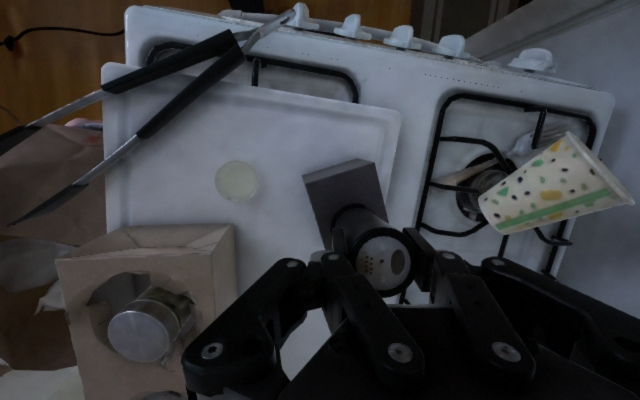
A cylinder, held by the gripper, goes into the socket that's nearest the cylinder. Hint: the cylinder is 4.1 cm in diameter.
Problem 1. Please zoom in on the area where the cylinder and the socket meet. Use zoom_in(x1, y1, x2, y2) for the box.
zoom_in(270, 160, 450, 340)
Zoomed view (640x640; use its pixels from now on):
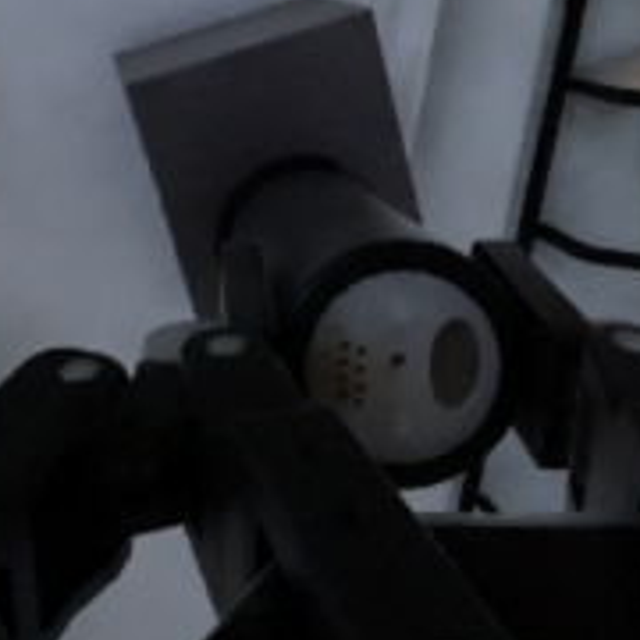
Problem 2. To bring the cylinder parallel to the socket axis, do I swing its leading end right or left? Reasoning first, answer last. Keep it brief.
Leading end at [310, 253]
50 mm back along its center line: [346, 302]
If it were straight, that would be at [378, 340]
The difference has a component of 32.1 px left
At about 5.03 px/mm, that's 32.1 / 5.03 = 6.4 mm
Its rear end leans asin(6.4 / 50) = 7° that way, so its leading end points right
=> left
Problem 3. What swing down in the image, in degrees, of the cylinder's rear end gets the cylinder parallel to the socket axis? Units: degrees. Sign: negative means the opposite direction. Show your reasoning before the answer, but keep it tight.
Leading end at [310, 253]
50 mm back along its center line: [346, 302]
If it were straight, that would be at [378, 340]
The difference has a component of 37.1 px up in the image
At about 4.84 px/mm, that's 37.1 / 4.84 = 7.7 mm
Its rear end leans asin(7.7 / 50) = 9° that way, so its leading end points down in the image
=> 9
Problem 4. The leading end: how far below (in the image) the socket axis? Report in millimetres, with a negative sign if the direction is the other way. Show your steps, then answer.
Leading end at [310, 253], socket at [301, 240]
Gap along the axis ≈ 4.8 mm
Pushed straight in, it lands at [305, 246]
Its miss has a component of 6.8 px down in the image
Scale that way ≈ 3.78 px/mm
Offset = 6.8 / 3.78 = 1.8 mm
=> 1.8
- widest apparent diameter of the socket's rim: 176 px
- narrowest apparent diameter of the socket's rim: 162 px
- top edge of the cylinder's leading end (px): [311, 170]
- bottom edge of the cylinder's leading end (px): [310, 334]
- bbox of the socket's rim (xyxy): [214, 154, 386, 322]
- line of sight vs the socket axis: 24°
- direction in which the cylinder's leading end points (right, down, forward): [0.01, -0.07, 1.00]
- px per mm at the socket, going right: 3.9
